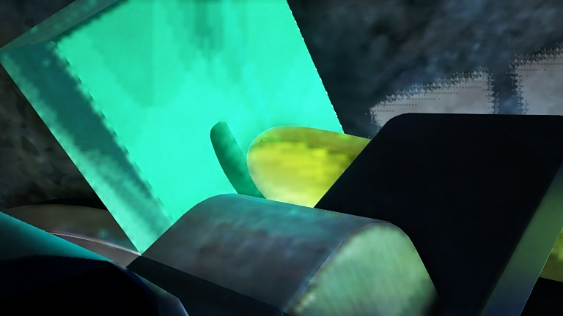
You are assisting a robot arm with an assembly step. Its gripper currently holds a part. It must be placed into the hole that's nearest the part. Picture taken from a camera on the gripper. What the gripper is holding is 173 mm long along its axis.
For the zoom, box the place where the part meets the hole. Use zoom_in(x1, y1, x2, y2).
zoom_in(120, 30, 340, 250)
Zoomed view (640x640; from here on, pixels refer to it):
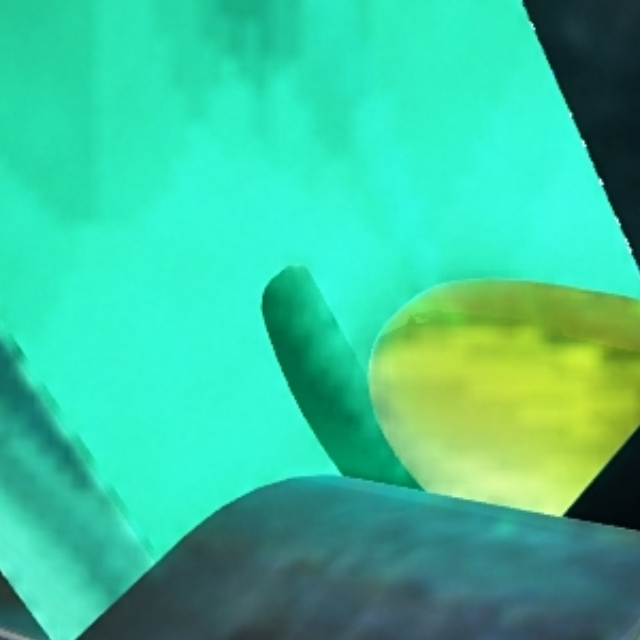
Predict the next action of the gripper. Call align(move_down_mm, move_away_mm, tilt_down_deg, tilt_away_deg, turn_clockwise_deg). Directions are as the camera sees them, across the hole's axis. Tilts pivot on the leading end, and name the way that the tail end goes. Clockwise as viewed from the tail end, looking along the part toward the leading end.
align(-0.2, 4.8, 1, 2, 0)
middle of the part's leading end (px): (407,421)
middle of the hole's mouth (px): (341,406)
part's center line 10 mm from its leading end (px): (504,436)
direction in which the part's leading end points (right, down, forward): [-0.62, -0.07, 0.78]
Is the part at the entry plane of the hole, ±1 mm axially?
no
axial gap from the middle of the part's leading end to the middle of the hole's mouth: 14 mm
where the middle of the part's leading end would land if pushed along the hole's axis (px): (289,399)
